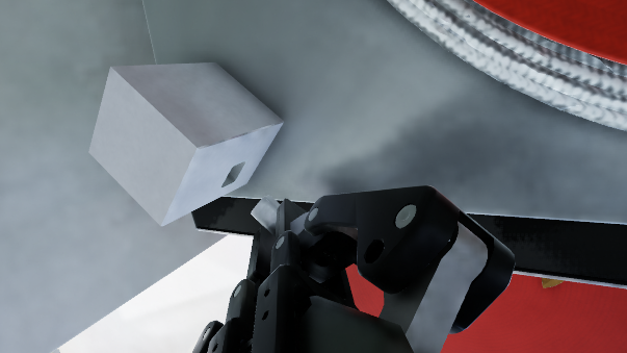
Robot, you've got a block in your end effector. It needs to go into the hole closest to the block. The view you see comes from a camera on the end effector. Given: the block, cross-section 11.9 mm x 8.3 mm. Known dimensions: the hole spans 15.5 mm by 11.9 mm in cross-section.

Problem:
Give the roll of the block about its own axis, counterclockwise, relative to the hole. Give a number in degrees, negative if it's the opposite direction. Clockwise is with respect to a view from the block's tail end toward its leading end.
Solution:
-17
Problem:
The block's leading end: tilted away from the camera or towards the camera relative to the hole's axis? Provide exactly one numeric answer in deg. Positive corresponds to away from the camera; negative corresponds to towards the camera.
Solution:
-1
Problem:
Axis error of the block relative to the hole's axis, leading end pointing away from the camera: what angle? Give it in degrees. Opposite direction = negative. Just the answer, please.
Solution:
-1
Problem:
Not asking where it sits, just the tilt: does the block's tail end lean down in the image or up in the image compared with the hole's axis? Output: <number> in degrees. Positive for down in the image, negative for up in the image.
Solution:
0
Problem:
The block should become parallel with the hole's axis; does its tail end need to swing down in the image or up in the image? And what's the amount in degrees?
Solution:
0 deg
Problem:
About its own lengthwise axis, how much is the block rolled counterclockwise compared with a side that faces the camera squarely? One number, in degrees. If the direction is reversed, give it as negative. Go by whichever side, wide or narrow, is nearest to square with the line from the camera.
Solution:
22
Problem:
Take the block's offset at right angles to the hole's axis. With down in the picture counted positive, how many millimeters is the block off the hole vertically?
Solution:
2 mm
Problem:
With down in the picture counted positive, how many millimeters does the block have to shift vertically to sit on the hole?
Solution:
-2 mm
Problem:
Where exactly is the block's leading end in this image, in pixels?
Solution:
(259, 203)
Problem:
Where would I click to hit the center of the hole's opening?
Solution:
(233, 174)
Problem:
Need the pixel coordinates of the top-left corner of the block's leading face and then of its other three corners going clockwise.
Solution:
(263, 195), (269, 193), (255, 210), (248, 213)
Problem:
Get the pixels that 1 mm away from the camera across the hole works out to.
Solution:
0.6
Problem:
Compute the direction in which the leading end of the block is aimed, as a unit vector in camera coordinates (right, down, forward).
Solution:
[-0.73, -0.67, 0.17]
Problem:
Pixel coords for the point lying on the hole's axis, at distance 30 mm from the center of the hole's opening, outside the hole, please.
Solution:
(277, 215)
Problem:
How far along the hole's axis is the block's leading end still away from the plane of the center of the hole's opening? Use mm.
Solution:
19 mm
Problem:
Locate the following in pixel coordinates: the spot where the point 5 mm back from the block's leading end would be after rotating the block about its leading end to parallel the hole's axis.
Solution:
(266, 210)
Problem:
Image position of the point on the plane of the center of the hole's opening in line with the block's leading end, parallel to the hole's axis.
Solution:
(232, 178)
